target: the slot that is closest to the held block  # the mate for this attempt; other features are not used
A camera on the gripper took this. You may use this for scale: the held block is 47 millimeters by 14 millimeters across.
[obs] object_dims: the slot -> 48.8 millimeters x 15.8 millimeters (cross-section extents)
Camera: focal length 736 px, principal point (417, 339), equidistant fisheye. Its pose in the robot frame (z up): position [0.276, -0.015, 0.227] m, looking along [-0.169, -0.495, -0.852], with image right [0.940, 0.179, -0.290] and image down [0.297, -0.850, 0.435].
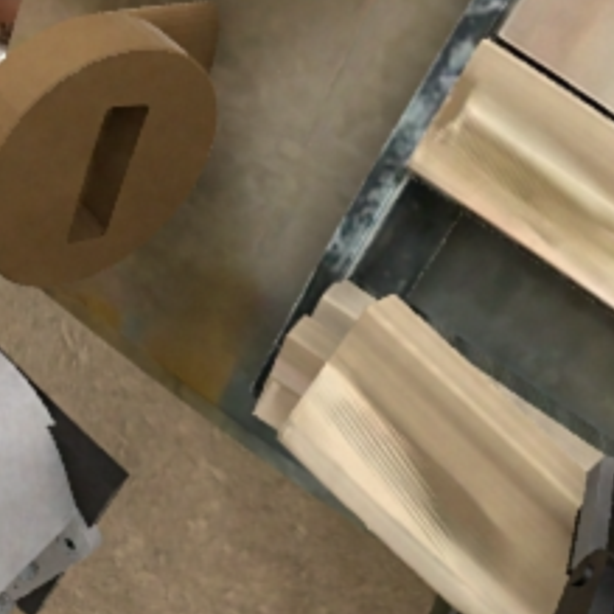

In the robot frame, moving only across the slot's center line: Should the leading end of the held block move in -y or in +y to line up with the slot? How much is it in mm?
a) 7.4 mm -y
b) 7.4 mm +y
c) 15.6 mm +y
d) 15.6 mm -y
a
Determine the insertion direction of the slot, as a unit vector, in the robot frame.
[-0.91, 0.32, -0.27]
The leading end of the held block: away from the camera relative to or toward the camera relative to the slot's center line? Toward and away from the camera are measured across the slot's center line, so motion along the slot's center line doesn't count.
toward
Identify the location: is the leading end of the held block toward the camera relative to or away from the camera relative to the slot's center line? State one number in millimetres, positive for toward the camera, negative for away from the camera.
3.6
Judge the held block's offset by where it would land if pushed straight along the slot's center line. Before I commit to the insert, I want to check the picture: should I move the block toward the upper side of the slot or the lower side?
Move it toward the lower side in the picture.
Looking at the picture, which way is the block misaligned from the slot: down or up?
Up
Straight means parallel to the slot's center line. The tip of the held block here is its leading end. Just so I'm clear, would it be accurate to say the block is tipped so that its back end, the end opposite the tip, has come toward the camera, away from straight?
No
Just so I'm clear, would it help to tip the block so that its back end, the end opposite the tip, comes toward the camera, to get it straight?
Yes
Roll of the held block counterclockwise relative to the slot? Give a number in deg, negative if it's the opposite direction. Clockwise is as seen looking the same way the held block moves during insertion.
-3.7
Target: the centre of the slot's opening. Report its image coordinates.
(105, 176)
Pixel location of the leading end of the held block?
(331, 367)
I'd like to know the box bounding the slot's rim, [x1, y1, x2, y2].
[65, 104, 151, 244]
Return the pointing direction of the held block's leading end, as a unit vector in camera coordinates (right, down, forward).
[-0.72, -0.67, 0.15]
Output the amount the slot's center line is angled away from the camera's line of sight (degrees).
50.9
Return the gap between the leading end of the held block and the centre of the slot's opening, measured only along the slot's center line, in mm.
92.9
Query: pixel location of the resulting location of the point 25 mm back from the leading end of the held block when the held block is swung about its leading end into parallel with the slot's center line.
(404, 438)
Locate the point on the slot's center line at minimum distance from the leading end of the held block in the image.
(313, 392)
